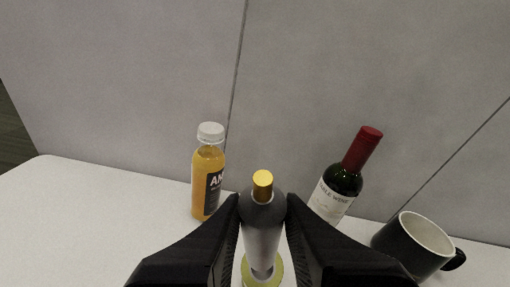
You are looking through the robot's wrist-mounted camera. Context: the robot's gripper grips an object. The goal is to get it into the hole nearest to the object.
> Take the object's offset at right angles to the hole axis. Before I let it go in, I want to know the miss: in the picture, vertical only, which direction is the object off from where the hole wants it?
Down
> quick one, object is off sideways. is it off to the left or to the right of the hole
to the left
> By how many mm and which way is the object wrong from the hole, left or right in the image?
3.5 mm left
